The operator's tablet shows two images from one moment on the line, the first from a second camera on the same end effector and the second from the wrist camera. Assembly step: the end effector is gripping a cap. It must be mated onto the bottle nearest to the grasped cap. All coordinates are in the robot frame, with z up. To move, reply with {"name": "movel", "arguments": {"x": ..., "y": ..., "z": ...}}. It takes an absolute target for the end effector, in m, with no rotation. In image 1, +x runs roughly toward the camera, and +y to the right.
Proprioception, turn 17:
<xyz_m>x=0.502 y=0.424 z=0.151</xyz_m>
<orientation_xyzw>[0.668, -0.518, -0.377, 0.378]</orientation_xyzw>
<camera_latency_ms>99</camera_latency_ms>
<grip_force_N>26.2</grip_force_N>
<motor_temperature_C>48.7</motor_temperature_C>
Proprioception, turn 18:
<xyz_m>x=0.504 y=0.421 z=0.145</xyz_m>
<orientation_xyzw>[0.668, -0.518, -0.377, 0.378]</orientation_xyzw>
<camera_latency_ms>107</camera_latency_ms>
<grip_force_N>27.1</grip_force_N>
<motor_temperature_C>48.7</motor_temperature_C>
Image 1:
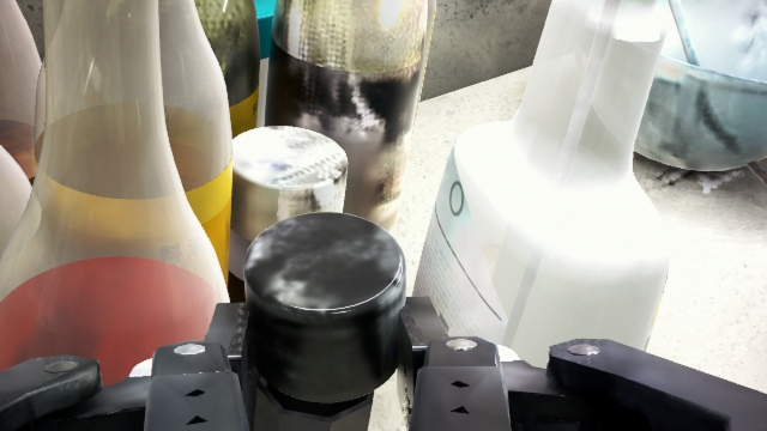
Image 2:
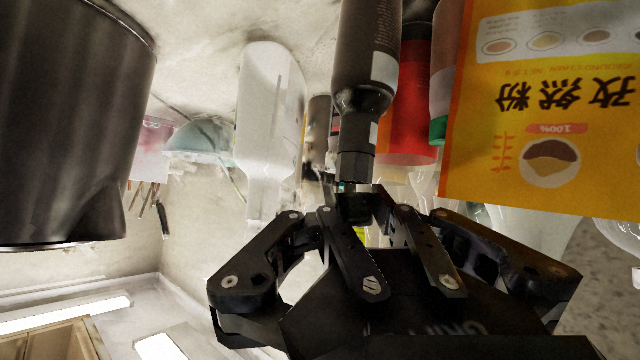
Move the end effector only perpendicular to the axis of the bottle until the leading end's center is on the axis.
{"name": "movel", "arguments": {"x": 0.505, "y": 0.420, "z": 0.145}}

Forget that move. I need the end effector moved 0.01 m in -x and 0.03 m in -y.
{"name": "movel", "arguments": {"x": 0.494, "y": 0.391, "z": 0.145}}
